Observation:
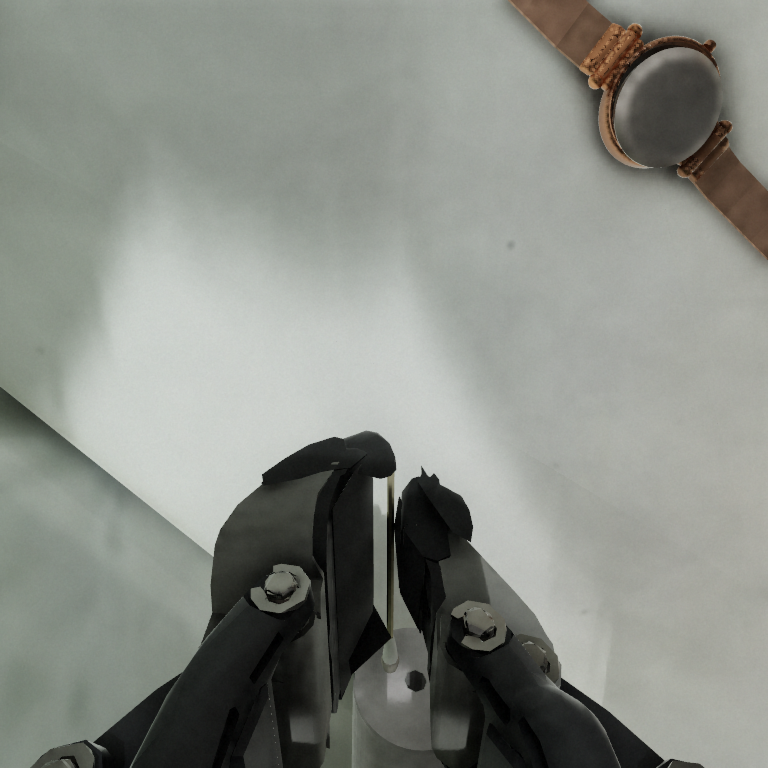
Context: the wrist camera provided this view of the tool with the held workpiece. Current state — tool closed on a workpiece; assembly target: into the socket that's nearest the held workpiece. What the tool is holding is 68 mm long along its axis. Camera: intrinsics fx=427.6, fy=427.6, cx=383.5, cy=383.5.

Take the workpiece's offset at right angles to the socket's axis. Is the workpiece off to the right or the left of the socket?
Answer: It's off to the left.
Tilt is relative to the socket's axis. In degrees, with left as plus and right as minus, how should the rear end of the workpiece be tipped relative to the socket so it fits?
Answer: -2.5°
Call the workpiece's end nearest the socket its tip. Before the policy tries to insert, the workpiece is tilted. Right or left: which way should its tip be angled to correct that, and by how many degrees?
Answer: Left, 2.5 degrees
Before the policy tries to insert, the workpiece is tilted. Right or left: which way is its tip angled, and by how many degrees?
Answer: Right, 2.5 degrees
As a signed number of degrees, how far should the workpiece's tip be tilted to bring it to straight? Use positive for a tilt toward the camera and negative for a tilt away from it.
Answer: -5.2°
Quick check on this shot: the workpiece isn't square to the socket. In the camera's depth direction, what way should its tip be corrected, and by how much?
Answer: Away from the camera, 5.2°
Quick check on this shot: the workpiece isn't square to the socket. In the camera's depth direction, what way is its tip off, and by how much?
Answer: Toward the camera, 5.2°
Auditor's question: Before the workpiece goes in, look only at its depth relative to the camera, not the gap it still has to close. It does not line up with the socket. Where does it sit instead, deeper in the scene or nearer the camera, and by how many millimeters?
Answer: Nearer the camera, 1.4 mm
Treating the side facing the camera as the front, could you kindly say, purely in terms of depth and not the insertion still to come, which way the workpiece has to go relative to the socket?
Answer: Toward the back
